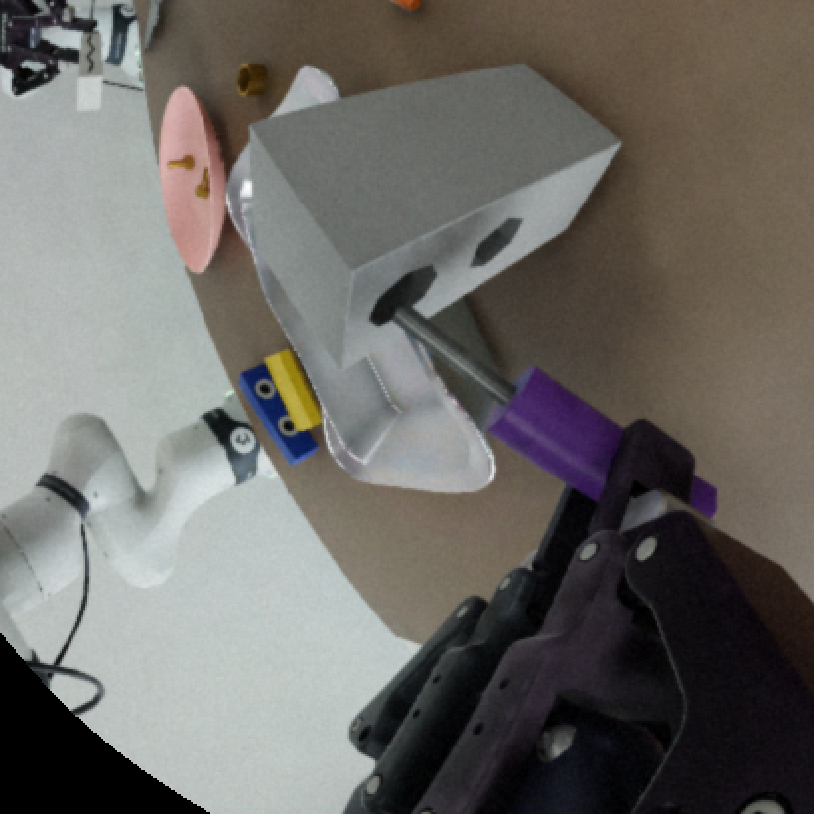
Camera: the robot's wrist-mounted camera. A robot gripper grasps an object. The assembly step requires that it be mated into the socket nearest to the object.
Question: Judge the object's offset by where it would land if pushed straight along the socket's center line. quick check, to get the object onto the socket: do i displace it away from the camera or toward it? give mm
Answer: away from the camera, 7 mm
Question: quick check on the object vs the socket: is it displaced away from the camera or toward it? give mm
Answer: toward the camera, 7 mm
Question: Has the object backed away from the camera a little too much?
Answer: No
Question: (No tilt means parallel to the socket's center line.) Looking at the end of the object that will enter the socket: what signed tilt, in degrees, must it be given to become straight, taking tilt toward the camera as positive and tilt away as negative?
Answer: -11°
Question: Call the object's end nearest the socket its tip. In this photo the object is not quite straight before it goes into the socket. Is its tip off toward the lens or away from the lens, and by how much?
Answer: Toward the lens, 11°
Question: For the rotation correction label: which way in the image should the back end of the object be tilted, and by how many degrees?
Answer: Left, 10°
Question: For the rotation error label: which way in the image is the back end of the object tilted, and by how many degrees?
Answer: Right, 10°
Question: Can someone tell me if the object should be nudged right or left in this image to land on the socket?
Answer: It should be nudged right.
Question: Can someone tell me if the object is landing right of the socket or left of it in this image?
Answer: It's landing left of it.
